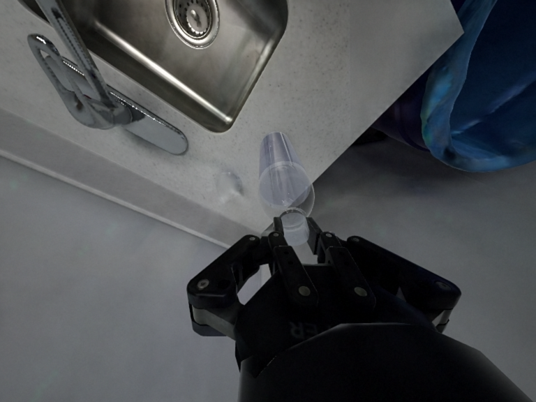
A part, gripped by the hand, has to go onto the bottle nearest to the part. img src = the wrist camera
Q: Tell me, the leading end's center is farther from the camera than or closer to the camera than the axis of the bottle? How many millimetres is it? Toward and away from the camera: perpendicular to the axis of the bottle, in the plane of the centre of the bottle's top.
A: 1.7 mm farther
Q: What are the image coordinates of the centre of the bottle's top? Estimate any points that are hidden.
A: [291, 221]
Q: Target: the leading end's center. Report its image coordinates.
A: [292, 223]
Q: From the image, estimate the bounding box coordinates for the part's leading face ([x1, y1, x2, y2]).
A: [278, 212, 306, 233]
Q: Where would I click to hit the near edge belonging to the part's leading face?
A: [290, 212]
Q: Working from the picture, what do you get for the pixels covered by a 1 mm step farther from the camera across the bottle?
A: 0.7
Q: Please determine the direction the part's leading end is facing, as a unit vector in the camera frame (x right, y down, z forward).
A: [-0.01, -0.59, 0.81]
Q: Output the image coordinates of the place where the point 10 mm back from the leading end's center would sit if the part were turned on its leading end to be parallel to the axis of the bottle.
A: [293, 230]
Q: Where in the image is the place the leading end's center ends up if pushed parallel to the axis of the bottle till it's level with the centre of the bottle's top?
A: [292, 222]
